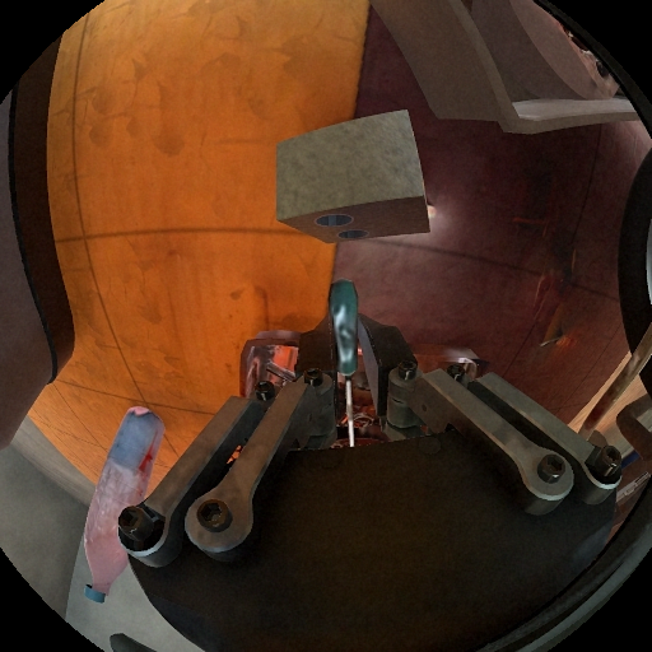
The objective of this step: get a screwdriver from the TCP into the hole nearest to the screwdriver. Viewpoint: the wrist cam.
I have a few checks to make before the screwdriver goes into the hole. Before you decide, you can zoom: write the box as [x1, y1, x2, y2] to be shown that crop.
[220, 160, 460, 400]
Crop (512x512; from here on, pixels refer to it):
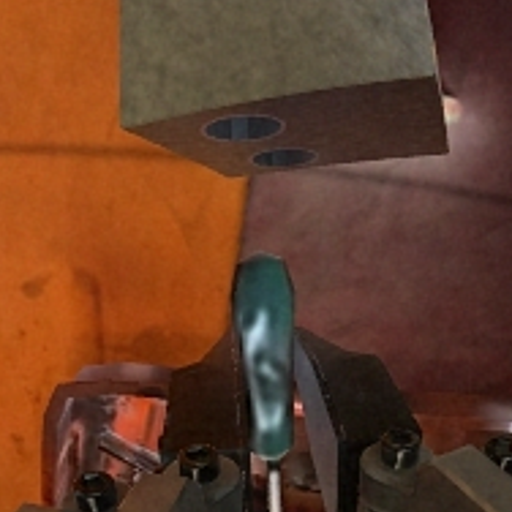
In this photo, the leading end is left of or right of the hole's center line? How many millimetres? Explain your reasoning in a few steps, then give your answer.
Leading end at (259,250), hole at (243,128)
Gap along the axis ≈ 27.5 mm
Pushed straight in, it lands at (252,133)
Its miss has a component of 9.4 px right
Scale that way ≈ 4.41 px/mm
Offset = 9.4 / 4.41 = 2.1 mm
=> right, 2.1 mm
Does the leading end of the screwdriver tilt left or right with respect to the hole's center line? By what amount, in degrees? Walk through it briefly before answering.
Leading end at (259,250)
50 mm back along its center line: (272,462)
If it were straight, that would be at (269,468)
The difference has a component of 3.2 px right
At about 4.26 px/mm, that's 3.2 / 4.26 = 0.8 mm
Its back end leans asin(0.8 / 50) = 1° that way, so its leading end points left
=> left, 1°
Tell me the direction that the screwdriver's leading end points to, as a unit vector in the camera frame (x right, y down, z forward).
[-0.07, -0.99, -0.15]
